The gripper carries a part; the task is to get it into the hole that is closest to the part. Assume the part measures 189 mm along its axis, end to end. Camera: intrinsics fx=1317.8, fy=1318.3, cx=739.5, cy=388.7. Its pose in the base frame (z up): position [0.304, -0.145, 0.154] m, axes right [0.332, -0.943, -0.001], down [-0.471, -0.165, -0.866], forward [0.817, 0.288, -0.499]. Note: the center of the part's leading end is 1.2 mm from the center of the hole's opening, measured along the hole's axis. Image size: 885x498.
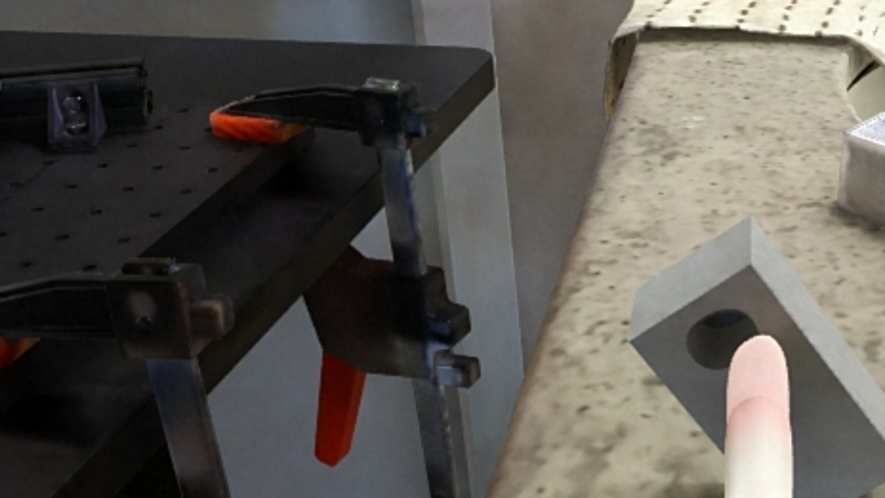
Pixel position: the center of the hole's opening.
x=722, y=339
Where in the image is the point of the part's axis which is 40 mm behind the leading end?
x=757, y=458
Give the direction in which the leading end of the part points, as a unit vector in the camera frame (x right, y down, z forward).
[0.01, -0.51, 0.86]
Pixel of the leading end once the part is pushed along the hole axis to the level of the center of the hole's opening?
x=757, y=344
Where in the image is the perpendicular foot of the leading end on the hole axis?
x=722, y=342
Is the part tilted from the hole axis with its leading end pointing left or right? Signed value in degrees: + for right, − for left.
0
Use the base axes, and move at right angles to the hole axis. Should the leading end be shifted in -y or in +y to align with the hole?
+y
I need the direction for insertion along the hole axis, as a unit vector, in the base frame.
[0.95, 0.33, 0.00]
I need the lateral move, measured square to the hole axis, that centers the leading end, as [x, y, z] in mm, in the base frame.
[-2.3, 6.7, 1.1]
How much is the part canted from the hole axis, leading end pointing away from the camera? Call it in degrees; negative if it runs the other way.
-1
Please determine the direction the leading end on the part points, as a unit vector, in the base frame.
[0.95, 0.32, 0.02]
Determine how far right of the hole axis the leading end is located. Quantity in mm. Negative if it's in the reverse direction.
7
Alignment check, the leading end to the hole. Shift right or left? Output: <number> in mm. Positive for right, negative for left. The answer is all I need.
-7
